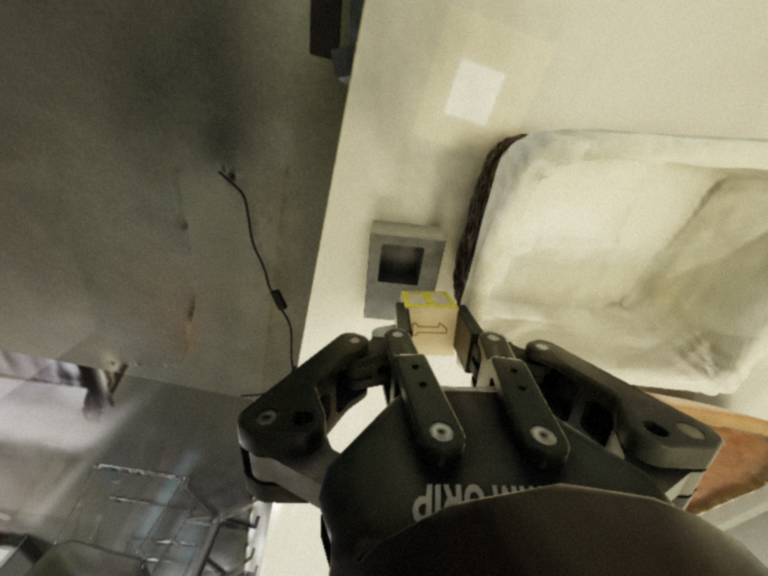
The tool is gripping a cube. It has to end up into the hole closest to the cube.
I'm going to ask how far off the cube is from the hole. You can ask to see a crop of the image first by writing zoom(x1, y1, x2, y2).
zoom(310, 170, 500, 360)
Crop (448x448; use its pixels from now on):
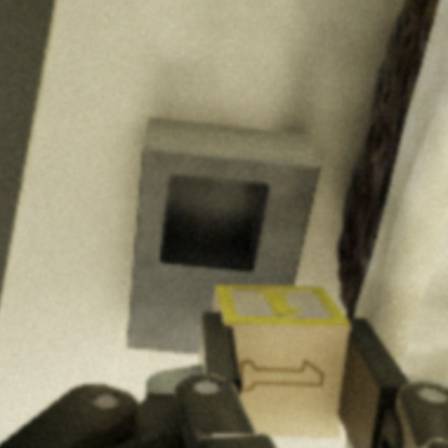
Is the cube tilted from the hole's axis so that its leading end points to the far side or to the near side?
far side
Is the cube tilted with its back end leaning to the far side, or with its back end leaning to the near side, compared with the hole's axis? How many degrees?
near side, 14°
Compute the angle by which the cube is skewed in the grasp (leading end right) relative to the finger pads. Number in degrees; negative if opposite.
0
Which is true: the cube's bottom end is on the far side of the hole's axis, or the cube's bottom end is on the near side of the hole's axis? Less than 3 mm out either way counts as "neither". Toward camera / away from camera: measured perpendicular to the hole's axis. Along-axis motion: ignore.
far side
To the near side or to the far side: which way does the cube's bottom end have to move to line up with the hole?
near side
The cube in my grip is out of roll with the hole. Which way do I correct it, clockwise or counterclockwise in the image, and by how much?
Clockwise, by 5°.
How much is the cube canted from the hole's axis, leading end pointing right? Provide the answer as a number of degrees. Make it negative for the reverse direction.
-3
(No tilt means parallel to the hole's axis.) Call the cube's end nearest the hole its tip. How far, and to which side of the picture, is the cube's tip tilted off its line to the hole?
3° to the left
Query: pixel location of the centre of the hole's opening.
(212, 224)
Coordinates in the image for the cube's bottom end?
(265, 336)
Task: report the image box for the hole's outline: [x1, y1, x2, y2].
[159, 173, 270, 272]
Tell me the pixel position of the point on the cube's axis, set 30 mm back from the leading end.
(281, 383)
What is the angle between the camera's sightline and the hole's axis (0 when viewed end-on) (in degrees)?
26°
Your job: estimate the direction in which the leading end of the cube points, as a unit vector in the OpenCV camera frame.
[0.00, -0.29, 0.96]
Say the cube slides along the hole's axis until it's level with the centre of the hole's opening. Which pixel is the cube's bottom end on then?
(255, 269)
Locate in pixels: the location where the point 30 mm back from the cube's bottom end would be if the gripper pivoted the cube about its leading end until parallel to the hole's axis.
(276, 408)
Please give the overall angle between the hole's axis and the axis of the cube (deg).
14°
